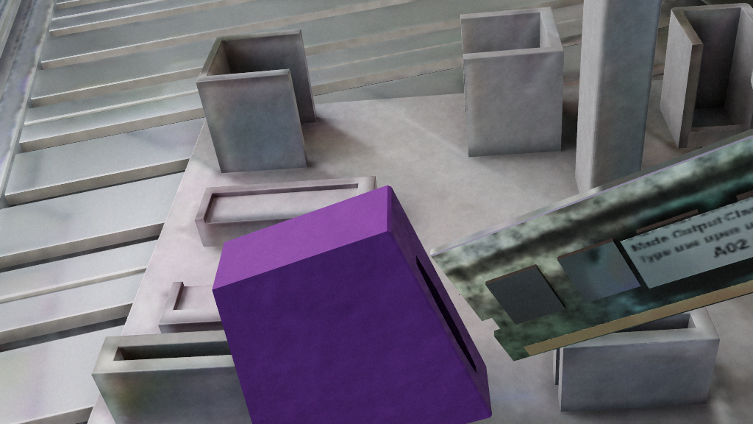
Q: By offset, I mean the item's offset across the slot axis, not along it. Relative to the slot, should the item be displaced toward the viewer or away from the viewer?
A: Away from the viewer

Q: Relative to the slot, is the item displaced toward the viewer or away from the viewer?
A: Toward the viewer

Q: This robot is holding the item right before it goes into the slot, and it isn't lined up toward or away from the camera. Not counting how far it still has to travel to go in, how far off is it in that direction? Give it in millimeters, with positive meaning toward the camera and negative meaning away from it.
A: +7.7 mm

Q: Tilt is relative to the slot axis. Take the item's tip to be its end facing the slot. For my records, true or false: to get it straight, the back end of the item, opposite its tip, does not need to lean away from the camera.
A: False
